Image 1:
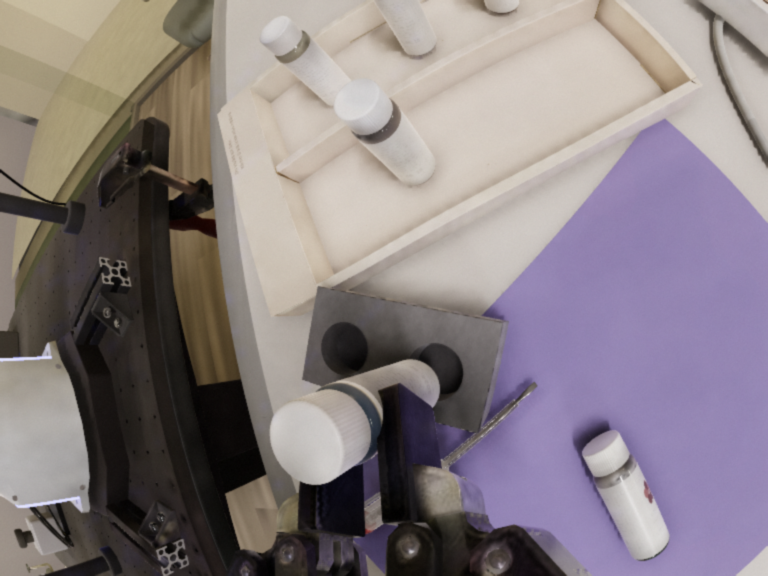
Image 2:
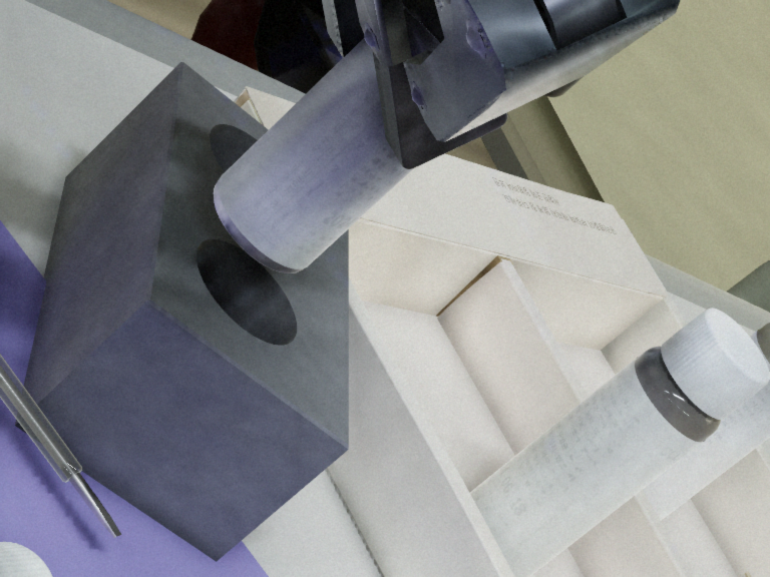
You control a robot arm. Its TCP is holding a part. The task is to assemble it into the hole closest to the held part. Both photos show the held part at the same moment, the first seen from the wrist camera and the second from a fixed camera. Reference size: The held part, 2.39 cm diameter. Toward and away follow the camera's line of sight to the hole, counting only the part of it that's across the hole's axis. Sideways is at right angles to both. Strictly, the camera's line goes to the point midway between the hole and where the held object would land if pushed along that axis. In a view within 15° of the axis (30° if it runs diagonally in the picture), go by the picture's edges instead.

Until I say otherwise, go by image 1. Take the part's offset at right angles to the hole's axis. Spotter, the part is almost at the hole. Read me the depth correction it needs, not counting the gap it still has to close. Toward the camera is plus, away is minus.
+8 mm

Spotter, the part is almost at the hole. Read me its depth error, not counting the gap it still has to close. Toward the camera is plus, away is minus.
-8 mm

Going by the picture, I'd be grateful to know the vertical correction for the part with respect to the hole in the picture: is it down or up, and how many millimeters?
Up, 1 mm

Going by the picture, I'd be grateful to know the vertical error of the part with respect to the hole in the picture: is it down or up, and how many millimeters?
Down, 1 mm
